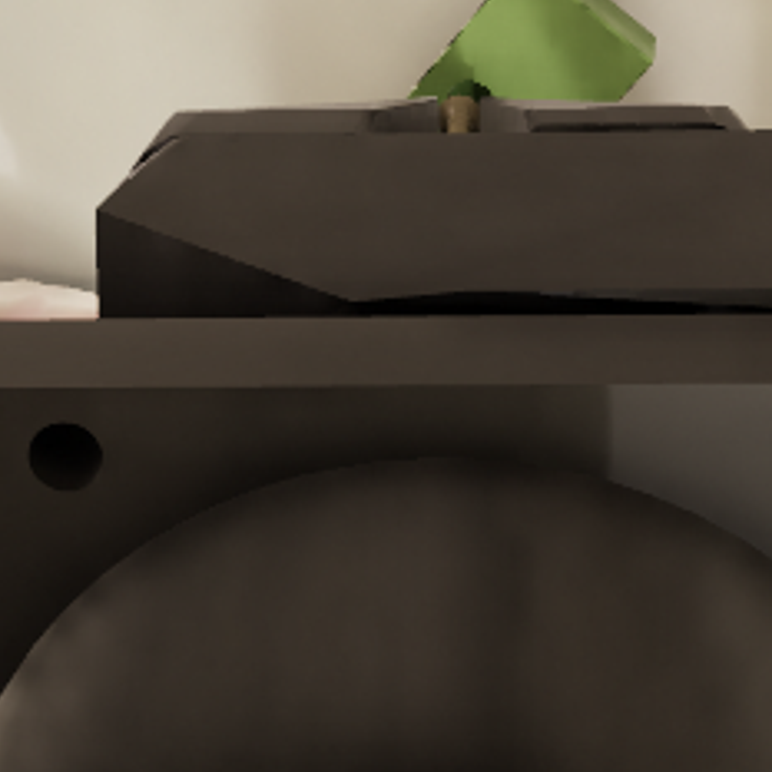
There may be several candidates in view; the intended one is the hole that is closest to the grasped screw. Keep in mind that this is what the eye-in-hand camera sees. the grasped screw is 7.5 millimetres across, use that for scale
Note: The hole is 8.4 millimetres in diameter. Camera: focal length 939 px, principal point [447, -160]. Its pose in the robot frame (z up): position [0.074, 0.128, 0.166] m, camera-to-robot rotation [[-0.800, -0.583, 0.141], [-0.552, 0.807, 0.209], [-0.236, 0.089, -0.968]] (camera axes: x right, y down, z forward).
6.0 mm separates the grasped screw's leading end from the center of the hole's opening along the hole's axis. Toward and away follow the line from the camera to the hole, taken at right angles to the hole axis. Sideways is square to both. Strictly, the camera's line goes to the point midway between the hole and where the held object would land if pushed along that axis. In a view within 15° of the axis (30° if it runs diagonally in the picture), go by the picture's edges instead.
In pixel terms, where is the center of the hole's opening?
[470, 104]
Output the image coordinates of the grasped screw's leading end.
[459, 116]
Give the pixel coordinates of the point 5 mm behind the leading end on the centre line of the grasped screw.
[459, 130]
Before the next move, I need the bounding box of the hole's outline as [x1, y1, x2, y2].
[446, 80, 494, 128]
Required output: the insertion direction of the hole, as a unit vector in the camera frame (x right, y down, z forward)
[0.24, -0.09, 0.97]
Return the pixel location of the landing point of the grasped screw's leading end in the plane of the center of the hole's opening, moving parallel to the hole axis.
[467, 103]
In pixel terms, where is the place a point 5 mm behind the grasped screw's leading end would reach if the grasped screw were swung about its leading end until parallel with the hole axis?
[452, 128]
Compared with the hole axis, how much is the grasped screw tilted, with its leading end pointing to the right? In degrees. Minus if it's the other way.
-13.5
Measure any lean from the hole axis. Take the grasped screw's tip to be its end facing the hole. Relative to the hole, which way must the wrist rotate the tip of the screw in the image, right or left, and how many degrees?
Right, 13.5 degrees
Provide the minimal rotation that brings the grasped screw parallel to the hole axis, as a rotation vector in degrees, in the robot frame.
[-4, 13, 0]
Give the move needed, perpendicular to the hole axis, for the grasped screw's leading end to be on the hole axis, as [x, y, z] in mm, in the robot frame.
[-0.6, -0.2, 0.0]
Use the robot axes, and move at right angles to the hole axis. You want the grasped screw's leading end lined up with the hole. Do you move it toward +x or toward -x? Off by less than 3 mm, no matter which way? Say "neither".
neither
